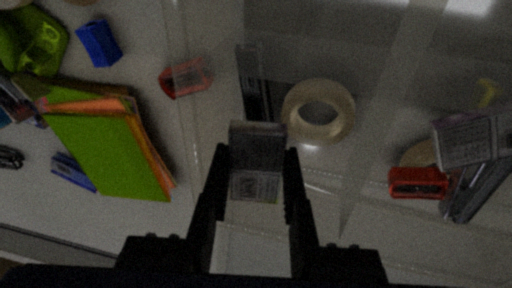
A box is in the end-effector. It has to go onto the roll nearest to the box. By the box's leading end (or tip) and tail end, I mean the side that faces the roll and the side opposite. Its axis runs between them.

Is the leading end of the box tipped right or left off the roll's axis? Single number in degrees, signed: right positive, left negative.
-9
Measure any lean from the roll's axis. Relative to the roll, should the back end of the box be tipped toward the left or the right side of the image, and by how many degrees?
Toward the left side, 9 degrees
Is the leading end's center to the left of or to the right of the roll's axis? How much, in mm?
left, 30.1 mm
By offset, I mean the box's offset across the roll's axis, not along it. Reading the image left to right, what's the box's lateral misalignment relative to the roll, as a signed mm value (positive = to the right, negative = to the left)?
-30.1 mm
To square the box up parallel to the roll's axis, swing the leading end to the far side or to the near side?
near side
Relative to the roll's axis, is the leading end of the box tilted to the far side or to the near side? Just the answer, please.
far side
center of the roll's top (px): [316, 120]
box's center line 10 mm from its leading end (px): [255, 171]
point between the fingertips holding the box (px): [256, 157]
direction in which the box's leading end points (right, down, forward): [0.07, -0.64, 0.77]
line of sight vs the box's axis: 43°
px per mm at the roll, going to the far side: 1.2
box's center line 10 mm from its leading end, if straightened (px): [252, 171]
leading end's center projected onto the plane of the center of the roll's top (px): [270, 114]
